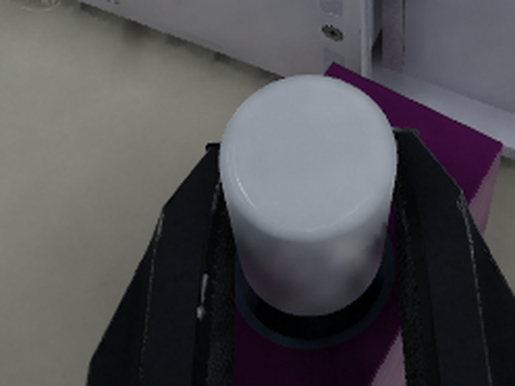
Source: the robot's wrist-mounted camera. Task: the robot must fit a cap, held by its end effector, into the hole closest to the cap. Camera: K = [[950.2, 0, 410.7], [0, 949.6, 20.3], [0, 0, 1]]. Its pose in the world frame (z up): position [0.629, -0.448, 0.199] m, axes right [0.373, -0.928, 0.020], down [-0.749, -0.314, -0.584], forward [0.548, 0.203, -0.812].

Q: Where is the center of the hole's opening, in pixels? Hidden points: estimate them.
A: [312, 265]

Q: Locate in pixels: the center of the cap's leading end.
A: [311, 243]

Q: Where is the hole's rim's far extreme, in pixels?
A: [301, 199]

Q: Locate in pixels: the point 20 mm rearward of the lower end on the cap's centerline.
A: [310, 205]

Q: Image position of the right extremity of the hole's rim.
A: [384, 251]

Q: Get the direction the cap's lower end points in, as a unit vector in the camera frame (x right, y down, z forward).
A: [-0.08, 0.49, 0.87]

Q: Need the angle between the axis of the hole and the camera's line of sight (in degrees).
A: 22

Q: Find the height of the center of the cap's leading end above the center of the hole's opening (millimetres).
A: 7.5

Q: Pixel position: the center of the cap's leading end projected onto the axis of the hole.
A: [309, 249]

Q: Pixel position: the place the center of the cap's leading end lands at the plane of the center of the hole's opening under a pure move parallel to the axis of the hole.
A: [314, 260]

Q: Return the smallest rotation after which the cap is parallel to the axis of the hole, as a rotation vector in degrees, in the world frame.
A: [-6, 5, 0]

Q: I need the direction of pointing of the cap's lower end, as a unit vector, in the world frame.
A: [0.08, 0.10, -0.99]

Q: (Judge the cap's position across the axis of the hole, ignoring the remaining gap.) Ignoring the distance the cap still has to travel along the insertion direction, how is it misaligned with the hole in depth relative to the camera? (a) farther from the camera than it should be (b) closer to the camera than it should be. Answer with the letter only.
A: a

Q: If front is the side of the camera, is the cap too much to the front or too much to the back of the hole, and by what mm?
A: Too much to the back, 0.9 mm.

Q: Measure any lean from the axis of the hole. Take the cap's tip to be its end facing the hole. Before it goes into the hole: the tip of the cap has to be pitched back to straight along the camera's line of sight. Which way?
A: Toward the lens

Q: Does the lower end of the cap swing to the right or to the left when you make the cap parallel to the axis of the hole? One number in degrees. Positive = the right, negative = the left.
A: 2

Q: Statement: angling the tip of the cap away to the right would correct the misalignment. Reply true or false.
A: true

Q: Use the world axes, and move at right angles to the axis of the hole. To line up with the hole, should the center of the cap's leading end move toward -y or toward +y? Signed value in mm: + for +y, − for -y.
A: -0.2
